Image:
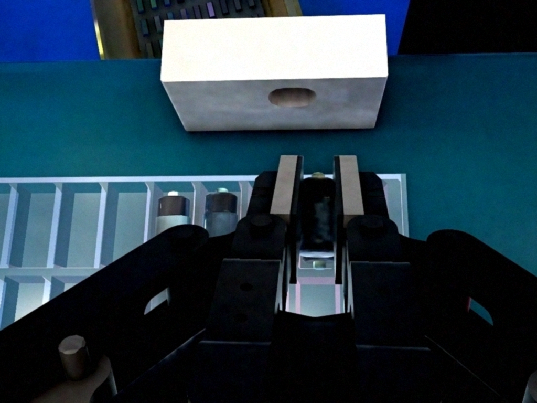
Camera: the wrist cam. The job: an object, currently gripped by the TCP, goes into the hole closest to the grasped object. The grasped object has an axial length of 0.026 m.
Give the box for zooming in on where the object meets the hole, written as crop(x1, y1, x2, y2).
crop(180, 60, 430, 310)
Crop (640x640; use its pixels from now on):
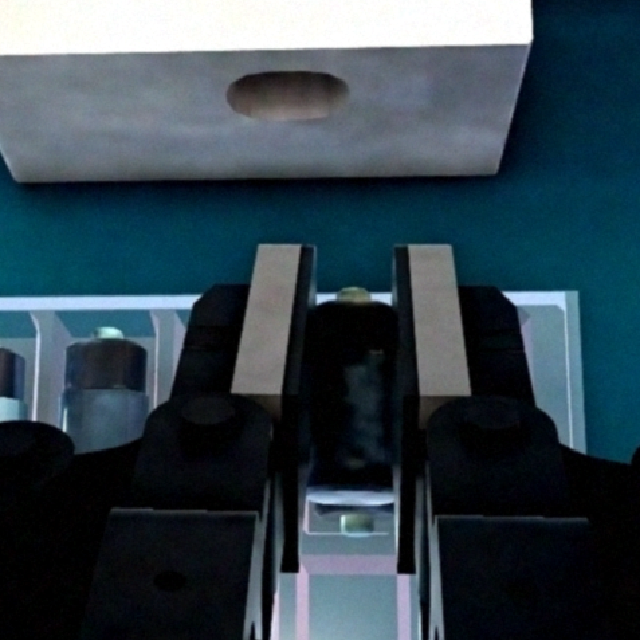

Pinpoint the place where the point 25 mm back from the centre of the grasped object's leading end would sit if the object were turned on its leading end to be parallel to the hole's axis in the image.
x=356, y=486

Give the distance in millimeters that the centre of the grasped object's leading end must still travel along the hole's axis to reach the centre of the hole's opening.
25.2 mm

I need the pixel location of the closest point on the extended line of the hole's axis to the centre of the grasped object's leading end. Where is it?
x=288, y=282

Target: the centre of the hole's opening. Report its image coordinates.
x=288, y=96

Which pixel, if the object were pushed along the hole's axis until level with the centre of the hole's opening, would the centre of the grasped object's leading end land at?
x=351, y=109

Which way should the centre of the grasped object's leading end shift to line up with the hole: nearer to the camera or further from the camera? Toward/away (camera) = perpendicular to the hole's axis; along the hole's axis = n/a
nearer

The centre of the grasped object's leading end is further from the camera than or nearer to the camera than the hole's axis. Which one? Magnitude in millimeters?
further, 4.0 mm

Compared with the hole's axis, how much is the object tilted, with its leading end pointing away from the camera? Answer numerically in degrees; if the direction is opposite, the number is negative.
0

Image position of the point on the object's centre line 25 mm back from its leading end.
x=351, y=486

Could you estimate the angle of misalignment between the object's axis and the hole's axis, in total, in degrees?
1°
